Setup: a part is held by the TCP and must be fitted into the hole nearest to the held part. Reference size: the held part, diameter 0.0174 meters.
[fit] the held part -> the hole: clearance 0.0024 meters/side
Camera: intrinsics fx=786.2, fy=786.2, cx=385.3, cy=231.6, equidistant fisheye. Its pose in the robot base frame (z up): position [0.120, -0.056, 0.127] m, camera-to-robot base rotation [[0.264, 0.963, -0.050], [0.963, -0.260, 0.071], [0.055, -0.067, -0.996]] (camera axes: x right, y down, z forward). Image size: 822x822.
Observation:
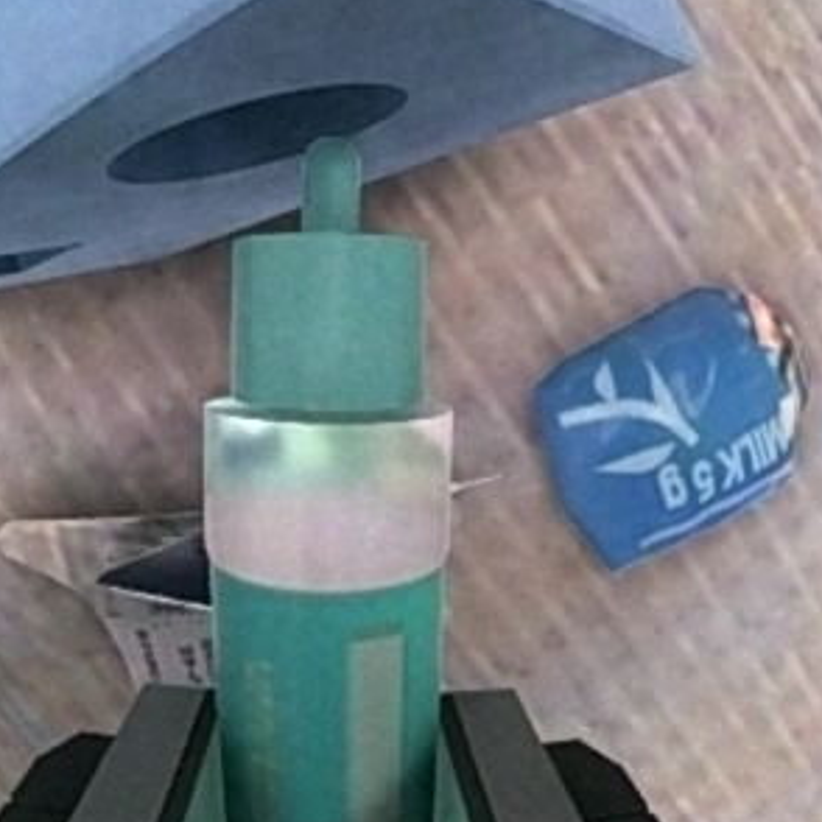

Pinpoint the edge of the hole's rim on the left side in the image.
(112, 179)

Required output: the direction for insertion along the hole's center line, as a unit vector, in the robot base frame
[-1.00, 0.00, 0.00]

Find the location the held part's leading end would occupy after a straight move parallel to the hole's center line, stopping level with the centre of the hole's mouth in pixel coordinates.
(328, 121)

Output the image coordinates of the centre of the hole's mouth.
(257, 138)

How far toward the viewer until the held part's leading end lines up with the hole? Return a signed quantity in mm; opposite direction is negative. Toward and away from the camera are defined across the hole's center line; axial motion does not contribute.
0

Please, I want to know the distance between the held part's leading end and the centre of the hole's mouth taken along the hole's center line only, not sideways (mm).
1

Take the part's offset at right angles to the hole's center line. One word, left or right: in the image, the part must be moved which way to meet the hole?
left

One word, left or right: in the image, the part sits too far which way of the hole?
right

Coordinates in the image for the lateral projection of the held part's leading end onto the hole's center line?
(261, 153)

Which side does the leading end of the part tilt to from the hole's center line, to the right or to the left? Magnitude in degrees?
16° right

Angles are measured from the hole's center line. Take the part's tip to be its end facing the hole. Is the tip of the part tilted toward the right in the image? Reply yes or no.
yes

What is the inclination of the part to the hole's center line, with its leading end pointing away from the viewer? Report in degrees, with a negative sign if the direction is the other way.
2

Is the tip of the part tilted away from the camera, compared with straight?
Yes

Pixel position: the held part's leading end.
(332, 136)

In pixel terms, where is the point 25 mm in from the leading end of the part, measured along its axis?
(328, 485)

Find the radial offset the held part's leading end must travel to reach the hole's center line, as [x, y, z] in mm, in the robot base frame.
[0.0, -5.2, 0.5]
